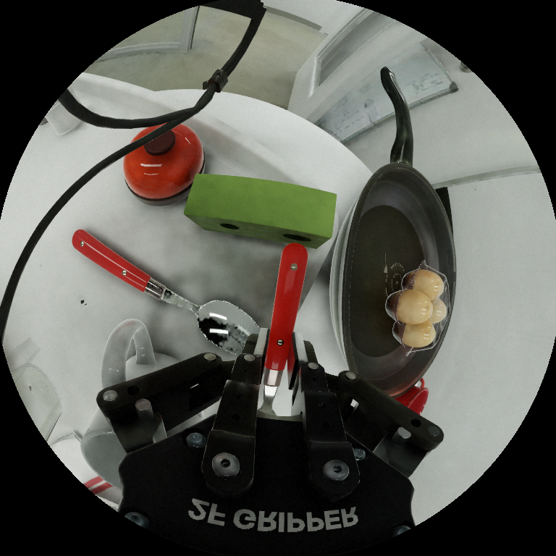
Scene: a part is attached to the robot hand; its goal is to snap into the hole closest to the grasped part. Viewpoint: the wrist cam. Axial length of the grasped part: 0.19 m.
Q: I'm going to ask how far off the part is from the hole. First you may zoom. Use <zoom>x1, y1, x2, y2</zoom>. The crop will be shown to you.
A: <zoom>260, 190, 380, 310</zoom>
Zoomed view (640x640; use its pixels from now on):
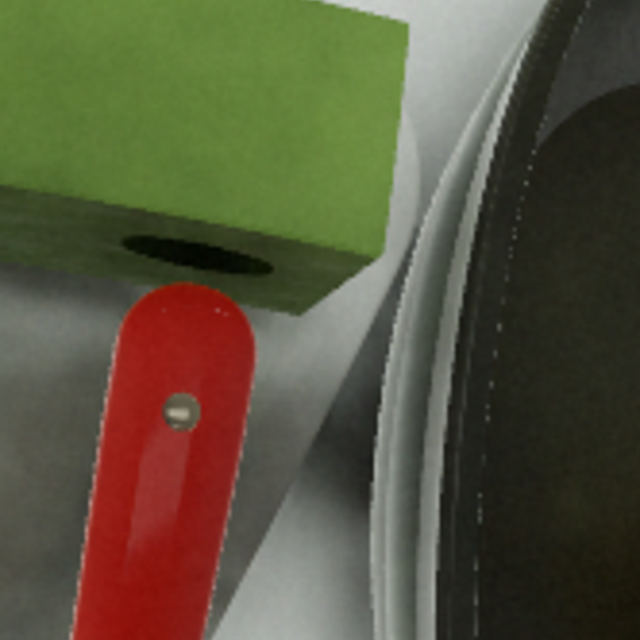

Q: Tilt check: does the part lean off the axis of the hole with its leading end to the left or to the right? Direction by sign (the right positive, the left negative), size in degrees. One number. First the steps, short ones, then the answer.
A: Leading end at (197, 285)
30 mm back along its center line: (156, 522)
If it were straight, that would be at (155, 522)
The difference has a component of 0.8 px to the right
At about 8.14 px/mm, that's 0.8 / 8.14 = 0.1 mm
Its tail end leans asin(0.1 / 30) = 0° that way
Answer: 0

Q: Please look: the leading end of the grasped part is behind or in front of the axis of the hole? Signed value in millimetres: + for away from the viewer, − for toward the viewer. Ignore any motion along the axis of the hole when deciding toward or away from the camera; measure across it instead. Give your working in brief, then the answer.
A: Leading end at (197, 285), hole at (197, 256)
Gap along the axis ≈ 3.3 mm
Pushed straight in, it lands at (201, 260)
Its miss has a component of 3.3 px away from the viewer
Scale that way ≈ 1.87 px/mm
Offset = 3.3 / 1.87 = 1.8 mm
Answer: 1.8

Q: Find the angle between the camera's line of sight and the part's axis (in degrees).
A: 78

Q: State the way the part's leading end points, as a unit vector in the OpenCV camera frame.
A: [0.17, -0.98, 0.02]

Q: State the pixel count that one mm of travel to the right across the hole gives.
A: 8.1

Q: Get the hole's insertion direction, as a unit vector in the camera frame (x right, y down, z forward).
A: [0.18, -0.98, 0.02]
